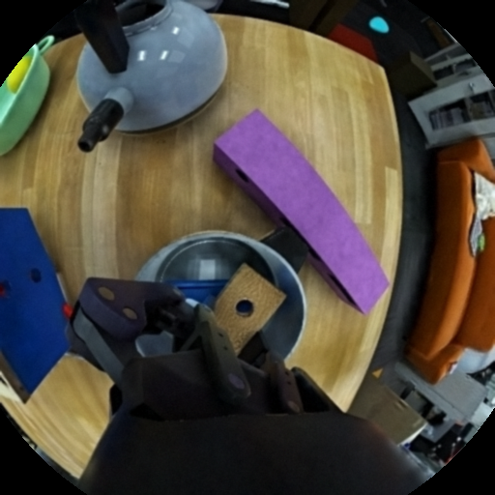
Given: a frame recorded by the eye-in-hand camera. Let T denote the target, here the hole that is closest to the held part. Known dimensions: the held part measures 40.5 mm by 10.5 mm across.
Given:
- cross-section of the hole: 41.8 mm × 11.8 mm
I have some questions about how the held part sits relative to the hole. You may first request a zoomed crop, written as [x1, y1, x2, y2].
[210, 190, 390, 370]
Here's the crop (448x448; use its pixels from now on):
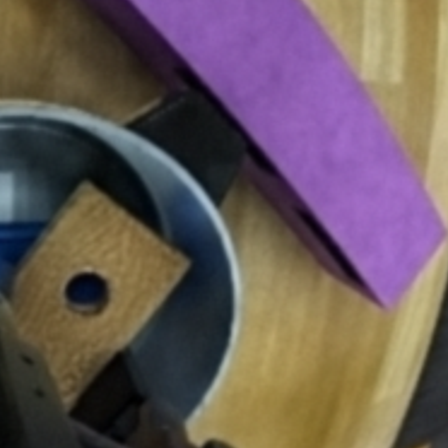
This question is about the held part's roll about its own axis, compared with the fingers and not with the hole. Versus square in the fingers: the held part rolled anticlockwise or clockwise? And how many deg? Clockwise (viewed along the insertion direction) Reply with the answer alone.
Anticlockwise, 1°
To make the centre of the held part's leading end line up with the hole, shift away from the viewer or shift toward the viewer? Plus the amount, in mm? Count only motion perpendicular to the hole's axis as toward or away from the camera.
Unclear from this view: somewhere between 1 mm away and 15 mm away. I'd look again from closer, or from another side.
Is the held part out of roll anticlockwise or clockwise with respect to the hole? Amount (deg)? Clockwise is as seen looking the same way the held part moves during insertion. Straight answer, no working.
Anticlockwise, 10°
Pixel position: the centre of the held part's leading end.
(139, 220)
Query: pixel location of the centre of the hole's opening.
(229, 124)
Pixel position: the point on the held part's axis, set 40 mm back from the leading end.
(58, 322)
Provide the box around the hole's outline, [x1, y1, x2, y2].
[179, 75, 275, 172]
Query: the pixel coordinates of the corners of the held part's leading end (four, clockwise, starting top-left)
(84, 178), (184, 254), (194, 261), (87, 180)
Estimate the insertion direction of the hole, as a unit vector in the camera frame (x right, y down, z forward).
[0.70, -0.72, 0.03]
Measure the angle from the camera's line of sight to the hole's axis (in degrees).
76°
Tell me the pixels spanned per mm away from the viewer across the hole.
0.7
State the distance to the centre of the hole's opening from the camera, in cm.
16.1 cm
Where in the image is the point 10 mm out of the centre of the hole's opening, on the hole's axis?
(207, 147)
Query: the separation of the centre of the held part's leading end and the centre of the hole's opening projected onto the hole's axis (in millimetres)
41 mm
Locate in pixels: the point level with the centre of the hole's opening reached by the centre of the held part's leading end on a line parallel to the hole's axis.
(231, 122)
